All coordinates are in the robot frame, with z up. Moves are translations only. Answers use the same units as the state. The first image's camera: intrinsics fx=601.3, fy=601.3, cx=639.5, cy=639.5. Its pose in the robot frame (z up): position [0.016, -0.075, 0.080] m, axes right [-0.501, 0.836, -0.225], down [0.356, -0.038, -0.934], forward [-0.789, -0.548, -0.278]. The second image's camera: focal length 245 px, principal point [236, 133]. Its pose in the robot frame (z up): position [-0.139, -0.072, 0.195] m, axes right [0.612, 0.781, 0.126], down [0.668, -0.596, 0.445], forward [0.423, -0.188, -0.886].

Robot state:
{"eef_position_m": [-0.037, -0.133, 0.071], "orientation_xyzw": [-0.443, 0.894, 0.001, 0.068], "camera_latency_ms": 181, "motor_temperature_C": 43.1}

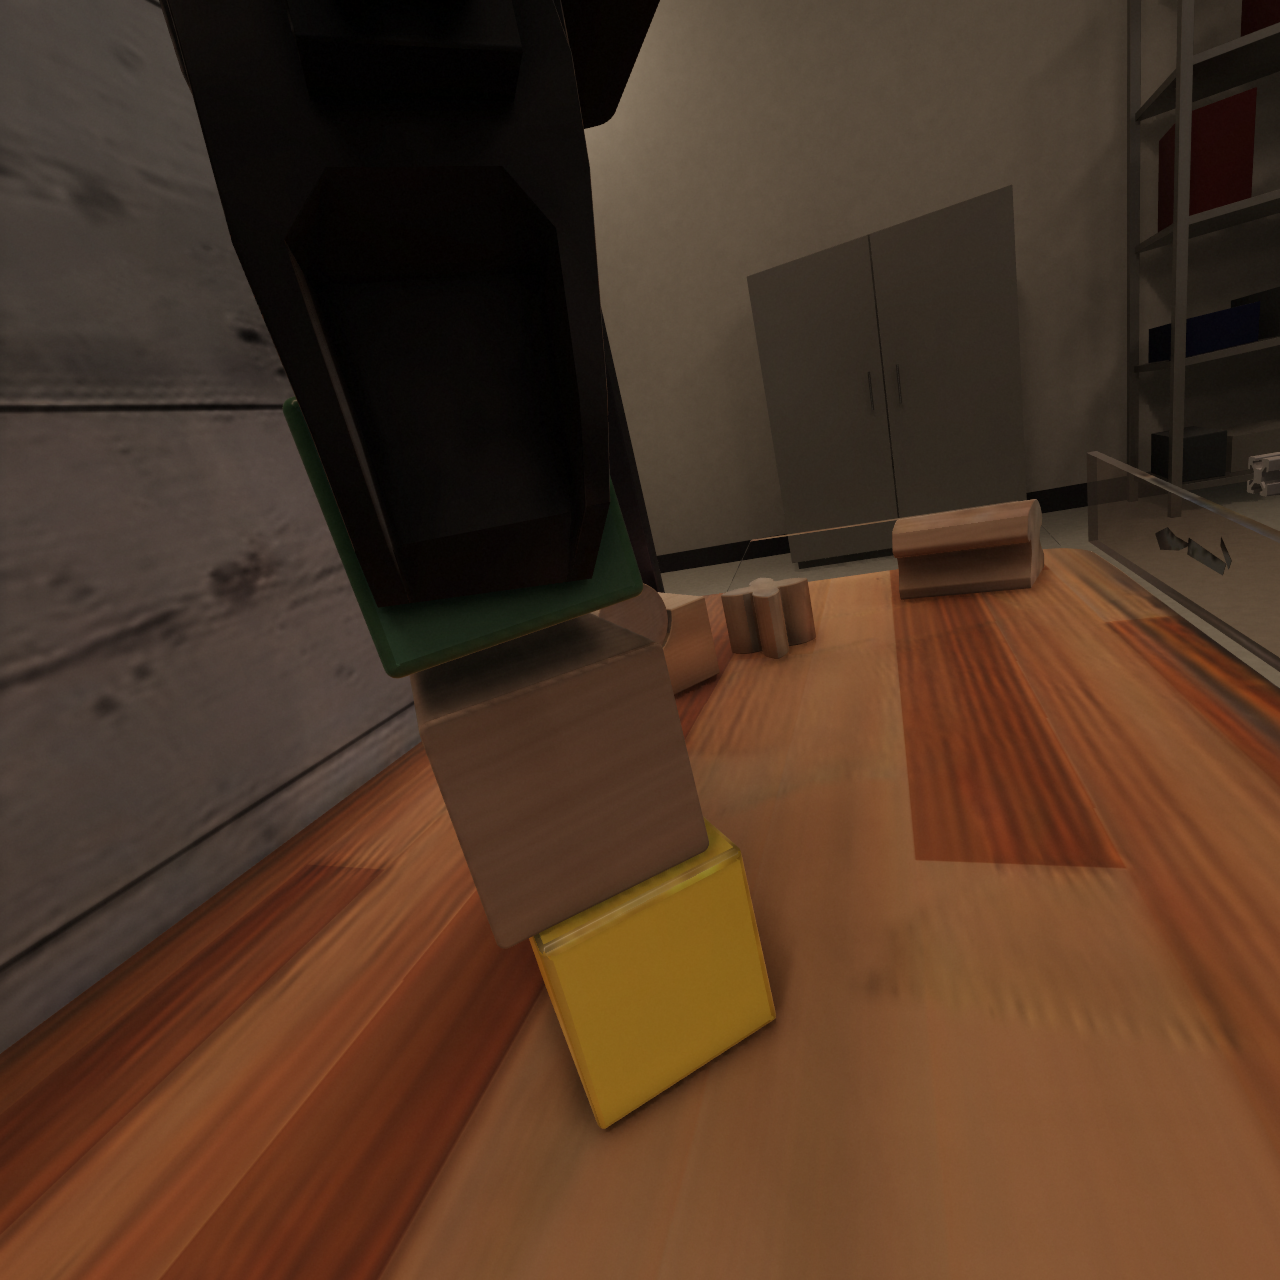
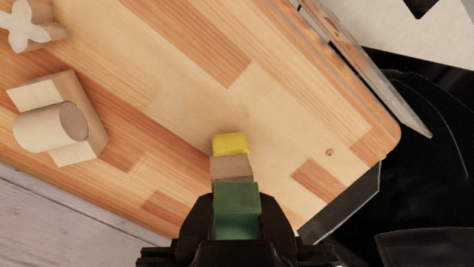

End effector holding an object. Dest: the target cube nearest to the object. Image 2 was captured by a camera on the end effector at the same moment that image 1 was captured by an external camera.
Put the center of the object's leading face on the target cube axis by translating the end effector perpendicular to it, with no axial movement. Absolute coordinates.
[-0.038, -0.134, 0.071]
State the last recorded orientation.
[-0.443, 0.894, 0.001, 0.068]
